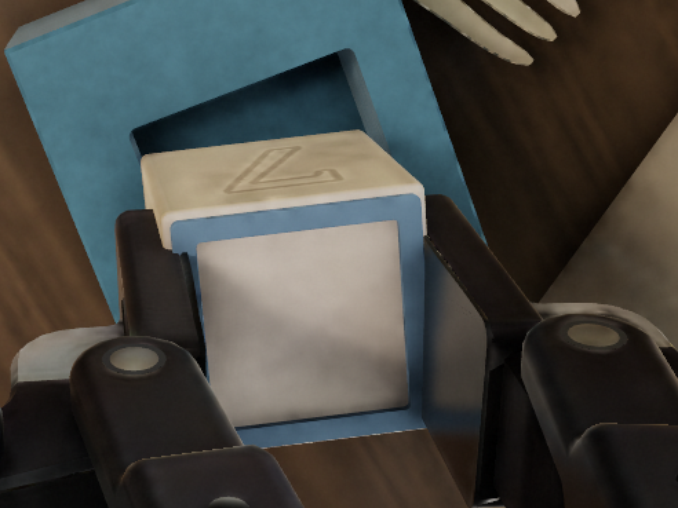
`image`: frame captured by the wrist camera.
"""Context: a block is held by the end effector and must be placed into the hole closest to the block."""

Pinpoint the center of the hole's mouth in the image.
(279, 198)

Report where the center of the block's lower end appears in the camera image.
(261, 248)

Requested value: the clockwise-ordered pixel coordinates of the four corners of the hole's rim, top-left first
(126, 131), (351, 43), (430, 263), (211, 345)

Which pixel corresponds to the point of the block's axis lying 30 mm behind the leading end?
(307, 326)

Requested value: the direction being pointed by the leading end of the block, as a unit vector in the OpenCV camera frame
[-0.06, -0.24, 0.97]

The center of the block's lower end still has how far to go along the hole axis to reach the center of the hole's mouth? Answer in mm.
Can't tell exactly when looking along the axis: about 6 to 26 mm. A look from the side would settle it.

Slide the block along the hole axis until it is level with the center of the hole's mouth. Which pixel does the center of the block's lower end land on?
(252, 229)

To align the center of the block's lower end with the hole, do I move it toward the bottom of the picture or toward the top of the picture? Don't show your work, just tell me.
up

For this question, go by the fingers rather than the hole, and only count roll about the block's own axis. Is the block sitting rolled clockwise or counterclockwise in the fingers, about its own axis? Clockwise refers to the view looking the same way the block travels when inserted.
counterclockwise

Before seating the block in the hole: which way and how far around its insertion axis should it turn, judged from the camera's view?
counterclockwise 15°

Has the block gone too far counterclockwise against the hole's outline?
No

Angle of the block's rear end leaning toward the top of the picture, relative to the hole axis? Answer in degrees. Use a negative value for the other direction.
-3

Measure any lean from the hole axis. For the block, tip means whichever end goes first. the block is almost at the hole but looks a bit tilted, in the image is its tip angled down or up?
its tip is angled up.

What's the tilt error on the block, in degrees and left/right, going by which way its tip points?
3° left

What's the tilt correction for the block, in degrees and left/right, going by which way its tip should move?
3° right
